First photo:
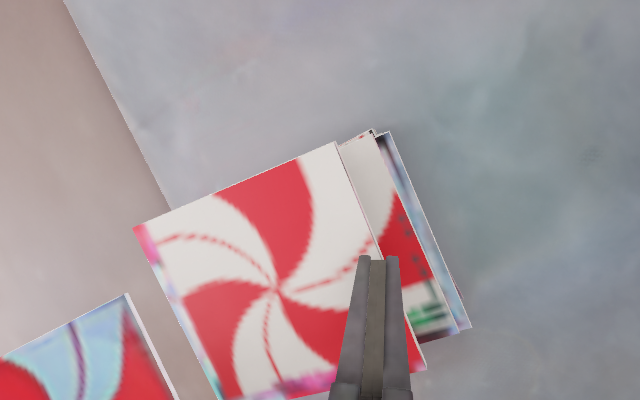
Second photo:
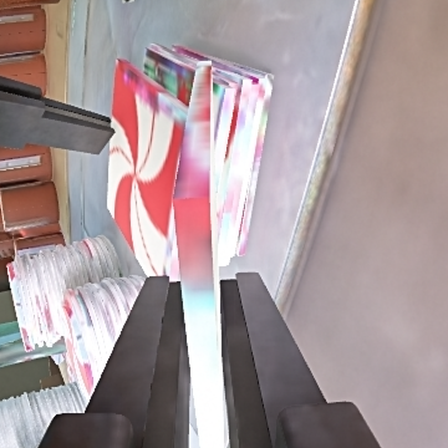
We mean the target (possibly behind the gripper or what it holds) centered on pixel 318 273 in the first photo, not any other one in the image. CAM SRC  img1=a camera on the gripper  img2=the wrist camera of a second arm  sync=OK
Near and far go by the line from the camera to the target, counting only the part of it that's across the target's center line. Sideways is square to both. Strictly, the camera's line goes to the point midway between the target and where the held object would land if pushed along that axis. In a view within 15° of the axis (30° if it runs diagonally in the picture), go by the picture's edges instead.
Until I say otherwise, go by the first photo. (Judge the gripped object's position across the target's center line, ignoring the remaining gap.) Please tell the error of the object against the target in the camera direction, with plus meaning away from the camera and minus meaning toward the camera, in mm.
+8.4 mm

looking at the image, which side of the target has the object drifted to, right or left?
left

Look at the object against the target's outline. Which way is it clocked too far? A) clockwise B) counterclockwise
A

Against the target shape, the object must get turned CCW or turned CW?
CCW
